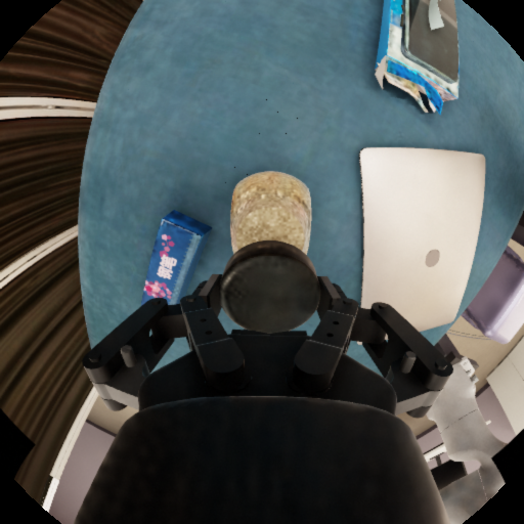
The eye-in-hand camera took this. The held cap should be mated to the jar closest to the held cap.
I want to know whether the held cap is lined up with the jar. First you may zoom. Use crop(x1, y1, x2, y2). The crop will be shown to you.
crop(170, 170, 360, 360)
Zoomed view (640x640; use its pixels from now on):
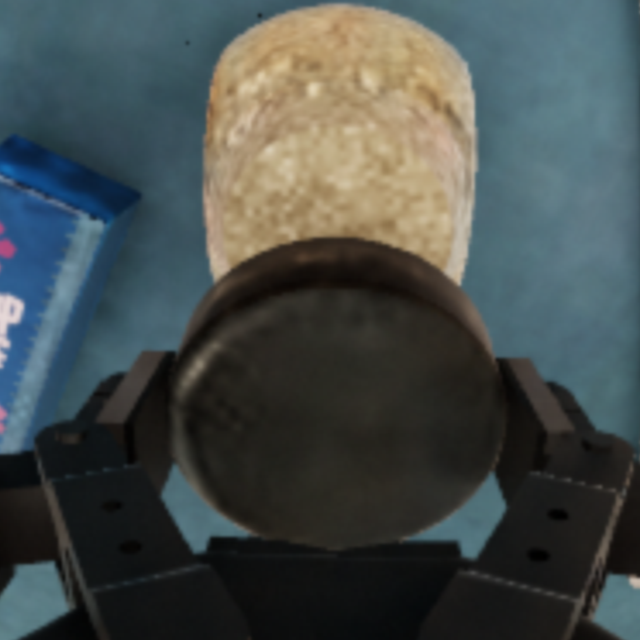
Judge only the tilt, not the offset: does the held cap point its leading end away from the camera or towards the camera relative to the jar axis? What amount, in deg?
Towards, 2.8°
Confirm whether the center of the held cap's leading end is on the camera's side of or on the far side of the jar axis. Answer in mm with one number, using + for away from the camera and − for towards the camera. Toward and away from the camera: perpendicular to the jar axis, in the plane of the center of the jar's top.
19
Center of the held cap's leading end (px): (335, 379)
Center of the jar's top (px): (338, 238)
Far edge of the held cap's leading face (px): (332, 493)
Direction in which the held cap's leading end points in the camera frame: [0.04, -0.50, 0.86]
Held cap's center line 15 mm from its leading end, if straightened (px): (334, 422)
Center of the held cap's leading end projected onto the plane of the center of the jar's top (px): (337, 308)
